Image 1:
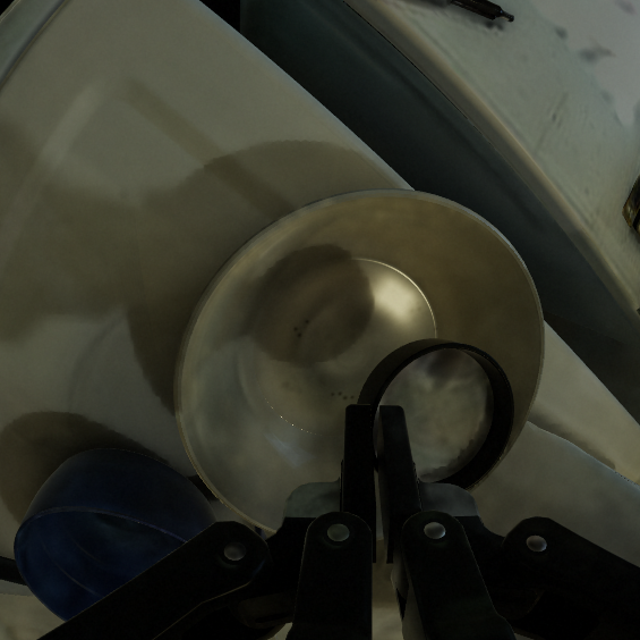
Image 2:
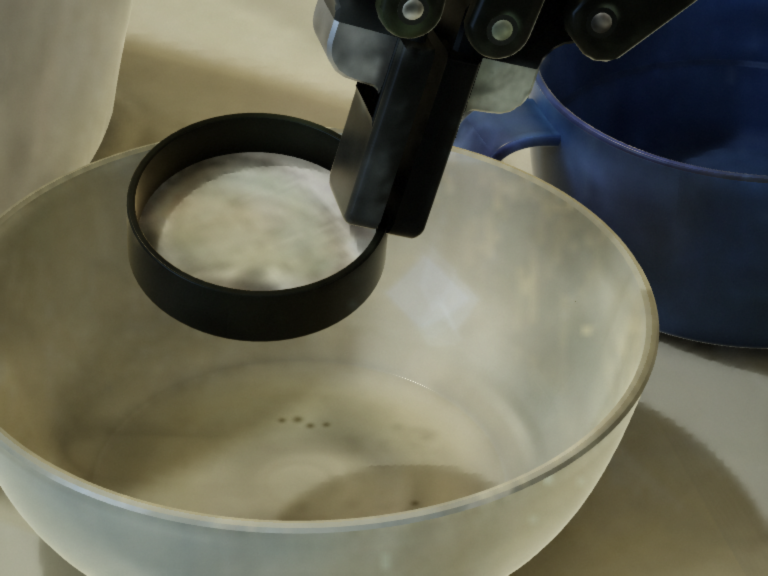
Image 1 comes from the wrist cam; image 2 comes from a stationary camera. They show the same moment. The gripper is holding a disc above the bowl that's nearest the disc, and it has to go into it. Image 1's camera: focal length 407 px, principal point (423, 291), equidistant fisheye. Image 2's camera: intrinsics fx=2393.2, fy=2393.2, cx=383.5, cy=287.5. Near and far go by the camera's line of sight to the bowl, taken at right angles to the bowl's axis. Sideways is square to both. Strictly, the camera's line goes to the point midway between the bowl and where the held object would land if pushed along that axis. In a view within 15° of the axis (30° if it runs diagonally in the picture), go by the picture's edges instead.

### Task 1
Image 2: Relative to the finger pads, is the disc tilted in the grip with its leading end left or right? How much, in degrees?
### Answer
Right, 17 deg

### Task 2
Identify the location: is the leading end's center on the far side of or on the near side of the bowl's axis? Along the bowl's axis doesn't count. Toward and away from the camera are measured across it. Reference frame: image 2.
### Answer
Near side

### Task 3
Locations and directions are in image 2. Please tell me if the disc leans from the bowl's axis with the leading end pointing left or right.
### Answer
Left

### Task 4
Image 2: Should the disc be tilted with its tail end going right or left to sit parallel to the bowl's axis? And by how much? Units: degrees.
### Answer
Left, 2 deg

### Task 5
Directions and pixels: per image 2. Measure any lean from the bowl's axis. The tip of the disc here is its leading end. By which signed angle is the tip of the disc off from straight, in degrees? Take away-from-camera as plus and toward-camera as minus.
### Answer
+13°

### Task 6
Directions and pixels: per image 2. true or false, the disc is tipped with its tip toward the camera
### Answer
false
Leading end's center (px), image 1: (428, 414)
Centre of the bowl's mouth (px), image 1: (387, 402)
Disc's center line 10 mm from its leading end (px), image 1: (443, 423)
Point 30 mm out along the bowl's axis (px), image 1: (426, 450)
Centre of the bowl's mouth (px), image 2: (299, 302)
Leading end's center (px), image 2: (257, 248)
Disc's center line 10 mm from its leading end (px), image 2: (258, 211)
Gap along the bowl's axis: 0.0140 m
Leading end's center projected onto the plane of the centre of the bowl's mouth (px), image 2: (257, 309)
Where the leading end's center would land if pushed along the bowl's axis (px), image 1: (410, 394)

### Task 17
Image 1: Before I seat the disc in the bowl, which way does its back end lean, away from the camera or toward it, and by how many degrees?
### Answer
Toward the camera, by 10 degrees.

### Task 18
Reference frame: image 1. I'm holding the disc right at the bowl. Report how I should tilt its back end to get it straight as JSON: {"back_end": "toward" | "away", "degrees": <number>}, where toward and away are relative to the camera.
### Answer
{"back_end": "away", "degrees": 10}
